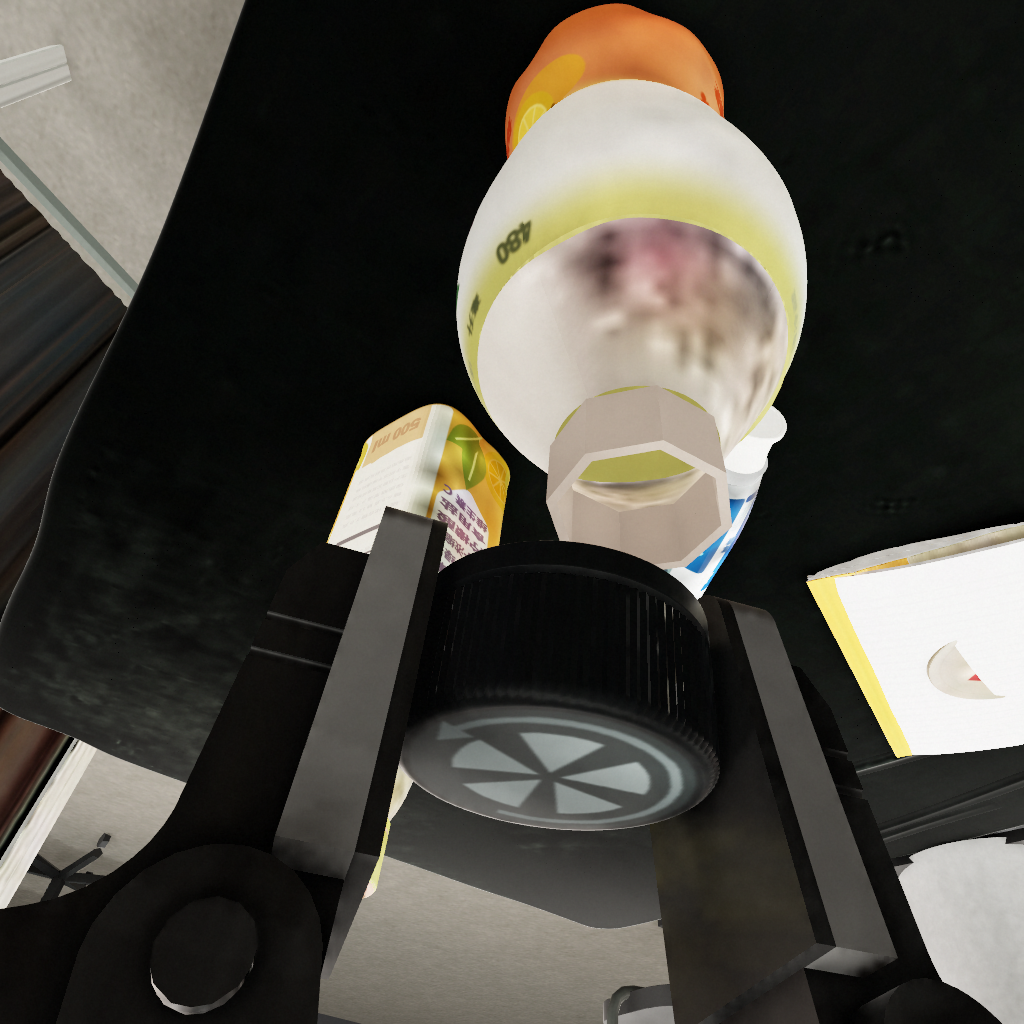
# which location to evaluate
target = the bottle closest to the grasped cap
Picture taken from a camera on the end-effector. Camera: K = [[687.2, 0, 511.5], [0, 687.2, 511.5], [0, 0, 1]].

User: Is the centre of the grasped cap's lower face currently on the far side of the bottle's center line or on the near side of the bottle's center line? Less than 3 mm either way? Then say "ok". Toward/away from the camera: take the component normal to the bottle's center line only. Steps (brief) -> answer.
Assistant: Leading end at (559, 632), bottle at (639, 514)
Gap along the axis ≈ 23.7 mm
Pushed straight on, it lands at (566, 490)
Its miss has a component of 25.1 px to the near side
Scale that way ≈ 5.39 px/mm
Offset = 25.1 / 5.39 = 4.7 mm
So: Near side

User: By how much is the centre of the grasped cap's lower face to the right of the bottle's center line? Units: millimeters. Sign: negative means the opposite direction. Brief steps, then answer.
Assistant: Leading end at (559, 632), bottle at (639, 514)
Gap along the axis ≈ 23.7 mm
Pushed straight on, it lands at (566, 490)
Its miss has a component of 72.8 px left
Scale that way ≈ 7.37 px/mm
Offset = 72.8 / 7.37 = 9.9 mm
So: -9.9

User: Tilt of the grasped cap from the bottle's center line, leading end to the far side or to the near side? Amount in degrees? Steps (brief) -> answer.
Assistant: If it were straight, the grasped cap would be seen about 53° from end-on
It's seen about 57° from end-on
Its rear end leans 57 - 53 = 4° to the far side, so its leading end points to the near side
So: Near side, 4°

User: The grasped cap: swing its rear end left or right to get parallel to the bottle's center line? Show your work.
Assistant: Leading end at (559, 632)
10 mm back along its center line: (553, 716)
If it were straight, that would be at (556, 713)
The difference has a component of 2.8 px left
At about 9.95 px/mm, that's 2.8 / 9.95 = 0.3 mm
Its rear end leans asin(0.3 / 10) = 2° that way, so its leading end points right
So: Right

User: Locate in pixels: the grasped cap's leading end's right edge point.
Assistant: (707, 637)

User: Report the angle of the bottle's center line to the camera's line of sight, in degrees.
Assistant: 44°

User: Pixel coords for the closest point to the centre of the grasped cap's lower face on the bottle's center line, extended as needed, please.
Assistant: (649, 658)

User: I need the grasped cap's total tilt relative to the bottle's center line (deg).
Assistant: 4°
